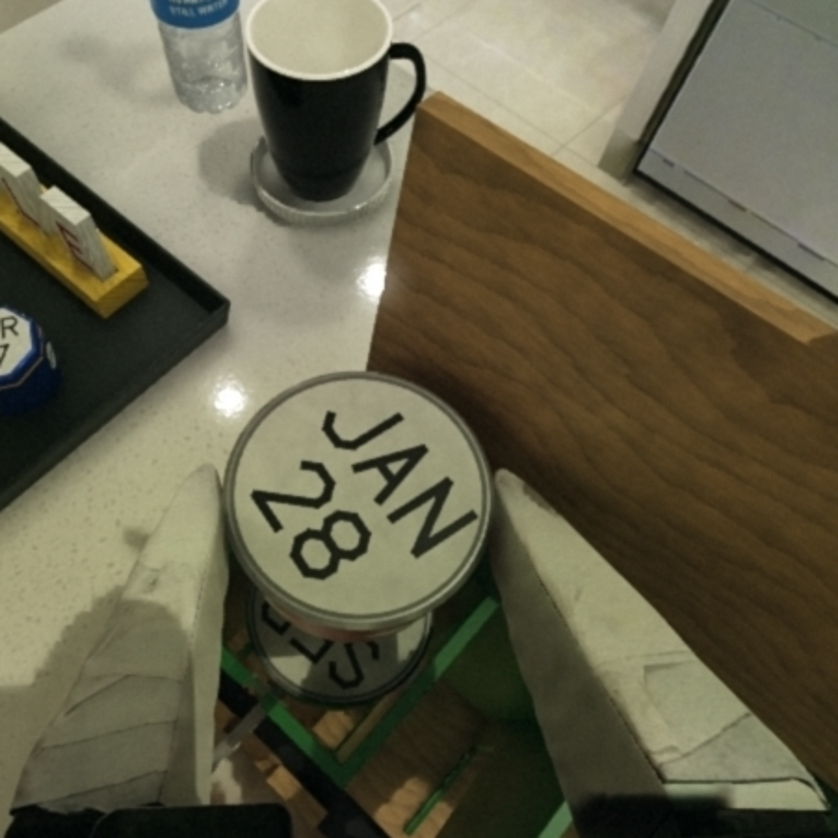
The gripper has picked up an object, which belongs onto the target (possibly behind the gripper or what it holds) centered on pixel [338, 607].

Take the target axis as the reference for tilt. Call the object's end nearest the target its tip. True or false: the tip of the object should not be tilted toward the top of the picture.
True

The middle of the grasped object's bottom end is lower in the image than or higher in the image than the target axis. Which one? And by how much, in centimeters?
higher, 1.42 cm

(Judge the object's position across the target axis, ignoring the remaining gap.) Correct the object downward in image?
Yes

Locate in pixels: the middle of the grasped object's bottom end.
(351, 536)

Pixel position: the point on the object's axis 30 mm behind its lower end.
(356, 499)

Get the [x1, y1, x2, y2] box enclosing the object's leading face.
[246, 439, 456, 642]

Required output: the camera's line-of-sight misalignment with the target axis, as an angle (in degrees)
12°

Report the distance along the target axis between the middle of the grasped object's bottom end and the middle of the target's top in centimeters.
Unclear when looking along the axis: roughly 1.20 to 2.90 cm. A look from the side would help.

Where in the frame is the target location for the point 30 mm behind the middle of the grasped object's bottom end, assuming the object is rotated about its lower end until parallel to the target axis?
(357, 489)

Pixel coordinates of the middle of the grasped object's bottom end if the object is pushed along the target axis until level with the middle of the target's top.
(348, 559)

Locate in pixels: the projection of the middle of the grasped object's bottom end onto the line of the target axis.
(340, 590)
